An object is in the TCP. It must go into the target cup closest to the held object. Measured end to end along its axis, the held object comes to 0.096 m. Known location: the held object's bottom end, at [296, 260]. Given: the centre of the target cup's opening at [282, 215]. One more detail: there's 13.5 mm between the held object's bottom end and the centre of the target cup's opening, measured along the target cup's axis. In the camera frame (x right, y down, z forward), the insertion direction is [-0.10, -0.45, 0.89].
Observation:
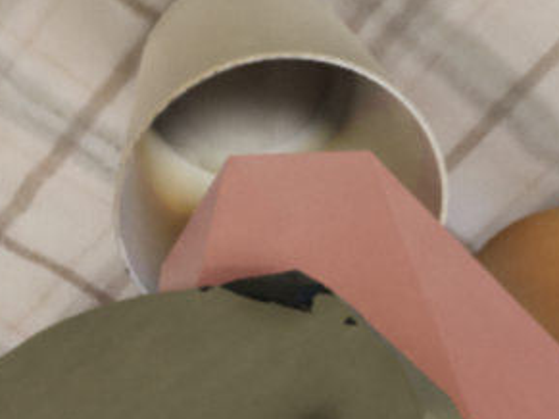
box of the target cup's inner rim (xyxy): [118, 59, 441, 347]
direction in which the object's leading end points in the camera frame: [-0.12, -0.43, 0.90]
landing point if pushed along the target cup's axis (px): [287, 229]

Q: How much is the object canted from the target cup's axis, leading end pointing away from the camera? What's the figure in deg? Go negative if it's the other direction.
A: 1

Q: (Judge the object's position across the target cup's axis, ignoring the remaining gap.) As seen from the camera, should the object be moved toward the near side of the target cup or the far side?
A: near
